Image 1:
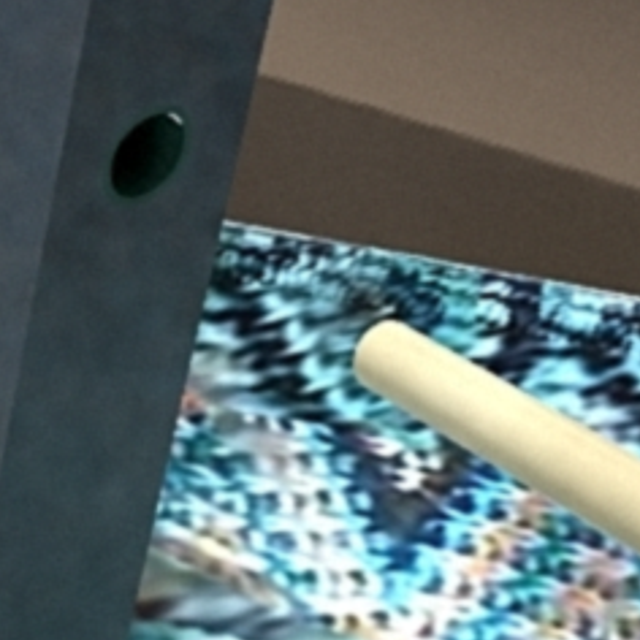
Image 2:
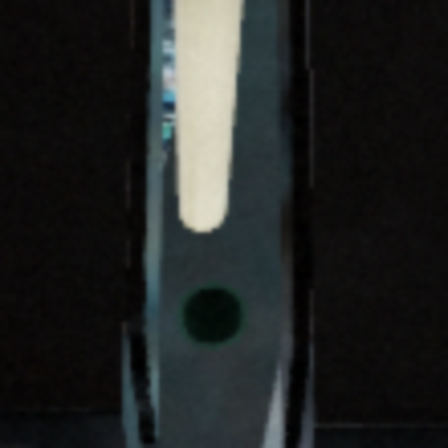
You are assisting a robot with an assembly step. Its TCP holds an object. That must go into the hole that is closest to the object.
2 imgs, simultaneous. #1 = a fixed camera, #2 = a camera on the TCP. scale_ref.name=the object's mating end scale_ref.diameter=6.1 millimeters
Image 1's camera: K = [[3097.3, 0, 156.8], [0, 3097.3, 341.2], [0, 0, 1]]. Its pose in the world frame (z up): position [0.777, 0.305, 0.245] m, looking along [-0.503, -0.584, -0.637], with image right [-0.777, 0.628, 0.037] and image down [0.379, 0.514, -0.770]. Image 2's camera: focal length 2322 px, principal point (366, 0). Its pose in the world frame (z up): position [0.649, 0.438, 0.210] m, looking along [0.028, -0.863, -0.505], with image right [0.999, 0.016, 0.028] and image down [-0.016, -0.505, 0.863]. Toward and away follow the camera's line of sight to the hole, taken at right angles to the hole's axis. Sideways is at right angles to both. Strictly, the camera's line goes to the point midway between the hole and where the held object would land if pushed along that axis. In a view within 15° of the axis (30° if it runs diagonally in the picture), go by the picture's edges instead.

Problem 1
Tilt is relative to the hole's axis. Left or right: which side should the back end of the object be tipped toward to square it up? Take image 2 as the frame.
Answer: Left

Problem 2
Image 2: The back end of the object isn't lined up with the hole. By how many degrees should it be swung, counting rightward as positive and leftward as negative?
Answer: -2°

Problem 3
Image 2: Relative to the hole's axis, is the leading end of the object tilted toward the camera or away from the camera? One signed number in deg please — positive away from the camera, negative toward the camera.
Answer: 12

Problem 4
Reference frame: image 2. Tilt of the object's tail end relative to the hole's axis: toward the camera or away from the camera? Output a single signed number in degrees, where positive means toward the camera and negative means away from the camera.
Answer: 12

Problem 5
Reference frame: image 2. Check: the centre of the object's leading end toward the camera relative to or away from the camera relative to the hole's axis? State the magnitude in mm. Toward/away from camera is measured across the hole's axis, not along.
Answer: away, 2.1 mm

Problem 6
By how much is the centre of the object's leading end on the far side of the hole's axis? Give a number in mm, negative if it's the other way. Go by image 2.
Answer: 2.1
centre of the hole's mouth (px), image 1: (147, 155)
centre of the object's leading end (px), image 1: (373, 349)
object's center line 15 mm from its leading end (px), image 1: (494, 420)
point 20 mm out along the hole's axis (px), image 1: (297, 270)
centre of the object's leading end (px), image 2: (202, 210)
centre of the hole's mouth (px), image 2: (212, 315)
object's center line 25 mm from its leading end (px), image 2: (203, 159)
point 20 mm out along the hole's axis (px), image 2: (206, 256)
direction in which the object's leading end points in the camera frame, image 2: [-0.07, 0.33, 0.94]
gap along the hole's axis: 29.7 mm
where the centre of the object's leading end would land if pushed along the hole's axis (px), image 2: (212, 301)
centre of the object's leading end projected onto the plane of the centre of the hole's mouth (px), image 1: (147, 174)
